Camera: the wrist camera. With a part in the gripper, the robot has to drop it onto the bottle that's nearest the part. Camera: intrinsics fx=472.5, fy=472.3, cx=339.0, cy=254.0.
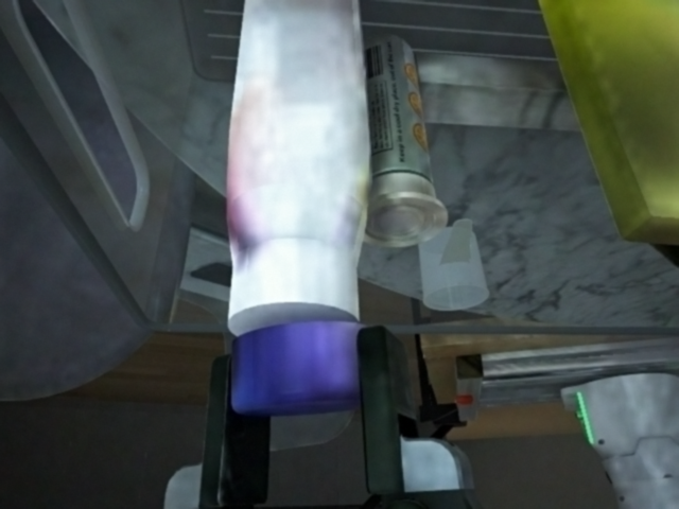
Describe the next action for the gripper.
Swing the part's back end 3° left and 5° closer to the camera, pivoting on its leading end. Move the part 3.1 mm left. Then slide it straight on.
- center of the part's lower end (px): (305, 339)
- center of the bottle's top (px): (294, 327)
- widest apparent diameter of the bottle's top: 132 px
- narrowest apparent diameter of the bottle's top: 45 px
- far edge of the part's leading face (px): (304, 353)
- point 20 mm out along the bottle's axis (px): (292, 402)
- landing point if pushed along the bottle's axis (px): (305, 328)
